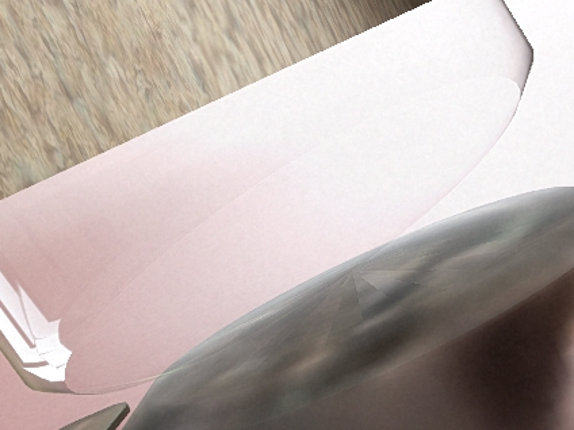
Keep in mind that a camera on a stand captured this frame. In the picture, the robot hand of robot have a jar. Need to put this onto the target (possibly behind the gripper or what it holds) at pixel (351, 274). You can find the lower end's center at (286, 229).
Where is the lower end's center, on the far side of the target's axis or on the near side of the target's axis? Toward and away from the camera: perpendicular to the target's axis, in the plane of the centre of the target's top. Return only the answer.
far side
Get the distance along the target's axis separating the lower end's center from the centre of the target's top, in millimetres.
8.0 mm
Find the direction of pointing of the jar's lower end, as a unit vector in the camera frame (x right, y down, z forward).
[0.55, 0.81, 0.23]
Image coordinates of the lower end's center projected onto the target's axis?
(323, 217)
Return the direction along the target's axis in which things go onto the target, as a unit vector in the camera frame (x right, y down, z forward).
[0.43, 0.89, 0.12]
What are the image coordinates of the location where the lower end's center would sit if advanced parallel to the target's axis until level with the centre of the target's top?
(313, 285)
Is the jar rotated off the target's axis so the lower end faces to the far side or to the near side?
far side
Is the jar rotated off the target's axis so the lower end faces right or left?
right
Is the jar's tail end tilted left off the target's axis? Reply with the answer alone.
yes
